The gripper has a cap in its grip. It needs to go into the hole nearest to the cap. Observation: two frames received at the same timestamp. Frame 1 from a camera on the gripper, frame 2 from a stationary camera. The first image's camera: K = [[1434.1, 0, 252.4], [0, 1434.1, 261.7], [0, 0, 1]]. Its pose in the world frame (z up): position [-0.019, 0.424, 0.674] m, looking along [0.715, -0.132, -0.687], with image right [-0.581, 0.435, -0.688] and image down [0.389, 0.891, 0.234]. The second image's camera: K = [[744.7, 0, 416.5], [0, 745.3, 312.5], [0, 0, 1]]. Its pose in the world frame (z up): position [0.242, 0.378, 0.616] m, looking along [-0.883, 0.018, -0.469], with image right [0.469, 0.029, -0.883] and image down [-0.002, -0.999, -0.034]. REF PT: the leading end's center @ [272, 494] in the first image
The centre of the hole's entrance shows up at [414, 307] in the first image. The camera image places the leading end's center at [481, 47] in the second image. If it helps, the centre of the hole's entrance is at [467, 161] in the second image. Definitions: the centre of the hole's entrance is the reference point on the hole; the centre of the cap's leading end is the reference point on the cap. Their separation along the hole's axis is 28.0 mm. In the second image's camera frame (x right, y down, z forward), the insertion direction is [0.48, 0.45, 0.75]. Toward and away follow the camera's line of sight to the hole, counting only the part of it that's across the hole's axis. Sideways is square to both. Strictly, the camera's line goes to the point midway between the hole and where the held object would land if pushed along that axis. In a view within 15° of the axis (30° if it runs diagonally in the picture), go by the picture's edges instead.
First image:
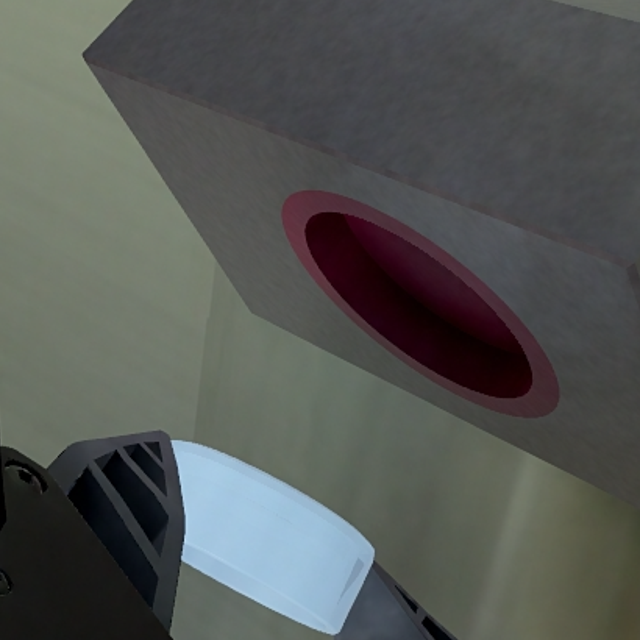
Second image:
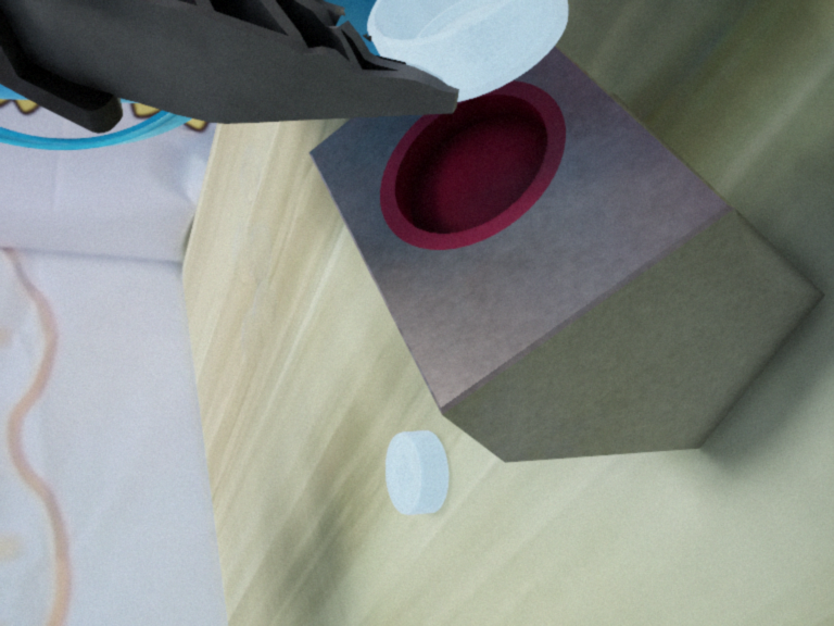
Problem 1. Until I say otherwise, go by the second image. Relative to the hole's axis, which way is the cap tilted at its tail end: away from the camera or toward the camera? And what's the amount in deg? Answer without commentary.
Away, 7.9°
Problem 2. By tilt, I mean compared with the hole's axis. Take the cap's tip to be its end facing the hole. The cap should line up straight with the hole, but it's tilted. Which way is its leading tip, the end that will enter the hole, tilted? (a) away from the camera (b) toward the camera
b
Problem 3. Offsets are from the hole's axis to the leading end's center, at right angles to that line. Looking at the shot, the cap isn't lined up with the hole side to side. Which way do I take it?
Left
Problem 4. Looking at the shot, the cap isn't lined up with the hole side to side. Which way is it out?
Right
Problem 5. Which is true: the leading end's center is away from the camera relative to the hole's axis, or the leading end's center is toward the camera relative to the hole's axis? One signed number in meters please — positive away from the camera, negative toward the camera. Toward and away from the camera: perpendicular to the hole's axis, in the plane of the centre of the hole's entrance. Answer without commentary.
-0.0083
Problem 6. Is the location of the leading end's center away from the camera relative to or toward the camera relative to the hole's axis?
Toward
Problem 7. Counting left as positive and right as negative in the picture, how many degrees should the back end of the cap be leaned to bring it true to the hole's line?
7.2°
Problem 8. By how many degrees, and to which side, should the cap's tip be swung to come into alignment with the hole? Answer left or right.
7.2 degrees, right
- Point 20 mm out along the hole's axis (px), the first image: [322, 424]
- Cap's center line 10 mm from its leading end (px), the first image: [237, 560]
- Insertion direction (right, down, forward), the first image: [0.62, -0.73, 0.29]
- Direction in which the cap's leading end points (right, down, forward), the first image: [0.47, -0.84, 0.27]
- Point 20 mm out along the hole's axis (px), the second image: [422, 99]
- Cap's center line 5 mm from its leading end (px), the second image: [470, 22]
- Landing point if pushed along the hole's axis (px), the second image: [538, 145]
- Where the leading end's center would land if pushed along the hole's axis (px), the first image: [393, 339]
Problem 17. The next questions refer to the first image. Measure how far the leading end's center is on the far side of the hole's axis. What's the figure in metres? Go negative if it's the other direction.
+0.0163
